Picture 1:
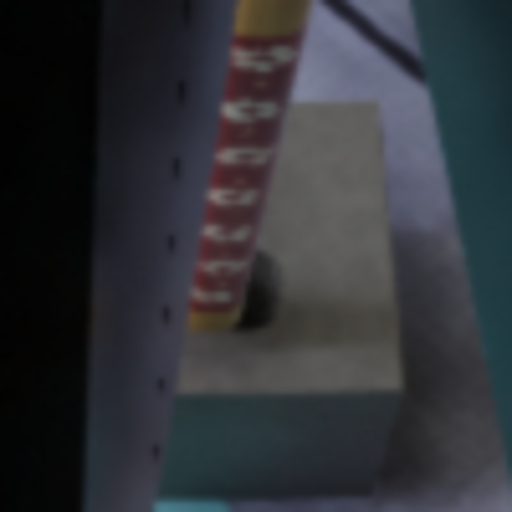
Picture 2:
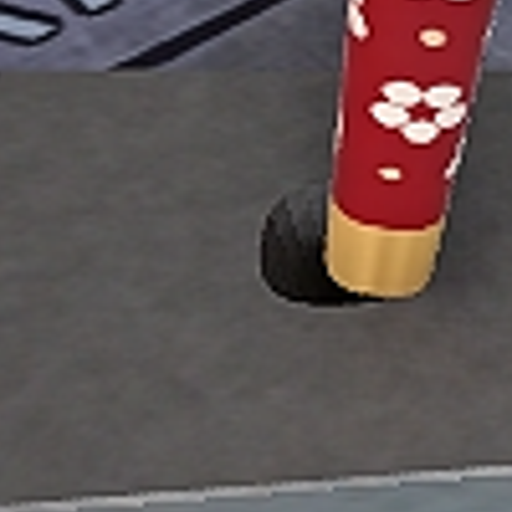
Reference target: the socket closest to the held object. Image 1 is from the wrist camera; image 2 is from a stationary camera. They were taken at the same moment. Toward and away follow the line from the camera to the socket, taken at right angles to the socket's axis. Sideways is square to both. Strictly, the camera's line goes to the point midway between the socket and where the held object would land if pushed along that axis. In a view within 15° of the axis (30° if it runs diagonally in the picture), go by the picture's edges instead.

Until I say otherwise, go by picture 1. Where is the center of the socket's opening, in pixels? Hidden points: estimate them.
[232, 288]
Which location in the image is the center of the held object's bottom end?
[207, 304]
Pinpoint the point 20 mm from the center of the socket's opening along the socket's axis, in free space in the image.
[244, 200]
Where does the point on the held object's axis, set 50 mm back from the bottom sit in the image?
[235, 151]
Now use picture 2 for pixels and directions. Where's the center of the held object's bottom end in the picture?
[379, 261]
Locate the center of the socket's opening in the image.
[341, 241]
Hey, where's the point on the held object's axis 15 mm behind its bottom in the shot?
[401, 126]
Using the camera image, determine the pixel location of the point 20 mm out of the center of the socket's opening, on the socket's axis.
[290, 45]
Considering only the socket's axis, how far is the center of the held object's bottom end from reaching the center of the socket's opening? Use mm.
1.4 mm
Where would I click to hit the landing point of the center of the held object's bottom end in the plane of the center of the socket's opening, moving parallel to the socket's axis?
[381, 271]
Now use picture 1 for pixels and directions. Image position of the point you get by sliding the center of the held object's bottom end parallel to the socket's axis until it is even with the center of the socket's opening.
[206, 309]
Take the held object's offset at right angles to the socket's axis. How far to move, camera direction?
3.3 mm away from the camera.
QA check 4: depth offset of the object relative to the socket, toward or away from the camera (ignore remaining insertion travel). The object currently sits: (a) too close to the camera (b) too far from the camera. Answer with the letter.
a
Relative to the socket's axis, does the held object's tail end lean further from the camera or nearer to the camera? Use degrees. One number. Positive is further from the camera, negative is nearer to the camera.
-12
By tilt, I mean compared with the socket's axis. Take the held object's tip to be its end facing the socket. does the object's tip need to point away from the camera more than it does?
no
